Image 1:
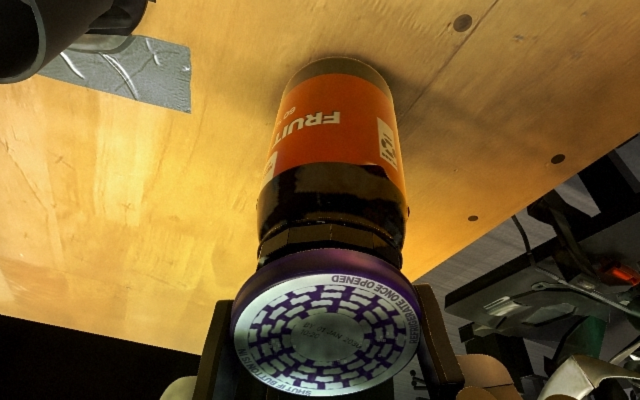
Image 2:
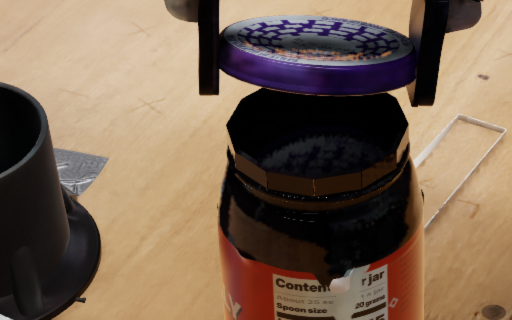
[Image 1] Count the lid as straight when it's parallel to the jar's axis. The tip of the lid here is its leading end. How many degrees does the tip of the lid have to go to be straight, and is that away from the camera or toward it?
18°, toward the camera
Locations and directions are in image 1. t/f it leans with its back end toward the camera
true
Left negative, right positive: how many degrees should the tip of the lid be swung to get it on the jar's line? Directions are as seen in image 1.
5°
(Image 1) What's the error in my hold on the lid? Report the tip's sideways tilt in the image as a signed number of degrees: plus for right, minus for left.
-5°
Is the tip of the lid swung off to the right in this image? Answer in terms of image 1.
No.
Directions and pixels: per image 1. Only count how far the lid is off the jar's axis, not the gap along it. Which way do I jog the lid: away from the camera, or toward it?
away
